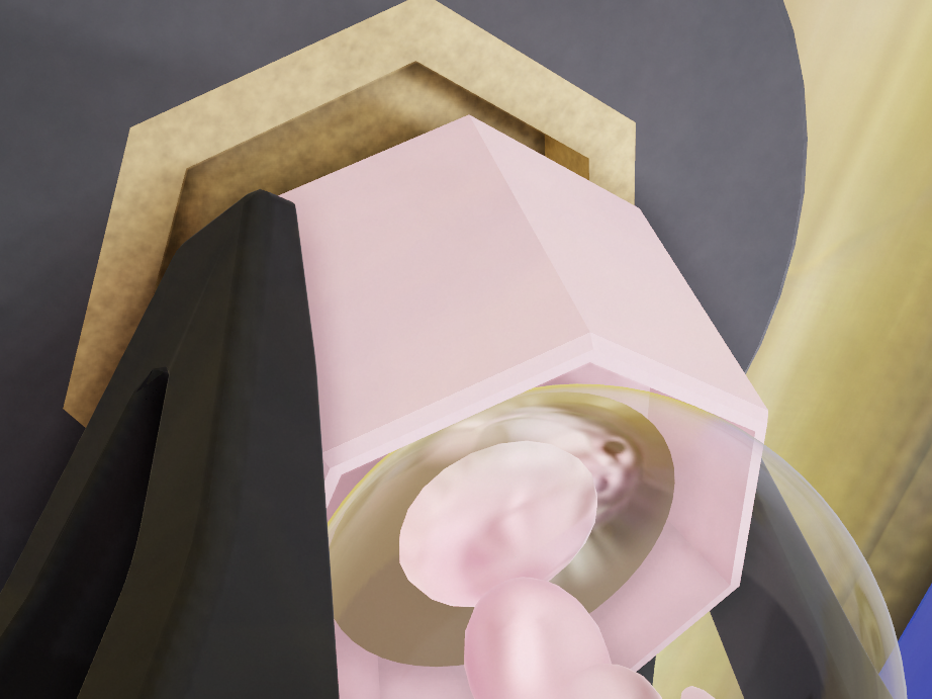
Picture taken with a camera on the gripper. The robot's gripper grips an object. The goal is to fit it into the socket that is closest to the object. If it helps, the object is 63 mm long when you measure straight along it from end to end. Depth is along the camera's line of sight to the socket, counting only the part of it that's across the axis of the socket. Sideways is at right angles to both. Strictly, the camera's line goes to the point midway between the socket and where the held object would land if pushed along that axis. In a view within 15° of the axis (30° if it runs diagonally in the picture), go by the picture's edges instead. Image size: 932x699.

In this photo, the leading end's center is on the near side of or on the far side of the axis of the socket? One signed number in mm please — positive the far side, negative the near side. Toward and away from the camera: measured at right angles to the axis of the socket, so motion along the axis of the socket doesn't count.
2.5

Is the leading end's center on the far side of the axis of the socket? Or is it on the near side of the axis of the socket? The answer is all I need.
Far side

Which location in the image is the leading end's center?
[421, 346]

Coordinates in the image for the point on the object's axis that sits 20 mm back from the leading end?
[492, 479]

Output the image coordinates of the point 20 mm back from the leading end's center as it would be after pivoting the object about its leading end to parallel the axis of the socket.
[508, 460]

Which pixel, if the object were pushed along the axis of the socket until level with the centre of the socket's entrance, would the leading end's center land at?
[405, 324]

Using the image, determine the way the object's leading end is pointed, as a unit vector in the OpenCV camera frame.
[-0.33, -0.57, 0.76]

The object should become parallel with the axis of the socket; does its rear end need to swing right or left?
Right

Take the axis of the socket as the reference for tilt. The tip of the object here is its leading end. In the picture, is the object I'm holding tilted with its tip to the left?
No

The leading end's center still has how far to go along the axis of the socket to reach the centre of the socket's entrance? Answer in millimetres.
4.5 mm

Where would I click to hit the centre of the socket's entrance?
[386, 314]

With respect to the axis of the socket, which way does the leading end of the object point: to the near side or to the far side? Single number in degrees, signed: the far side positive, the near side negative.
-2

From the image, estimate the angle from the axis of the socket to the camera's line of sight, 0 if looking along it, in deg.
36

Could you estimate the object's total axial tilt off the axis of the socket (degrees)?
6
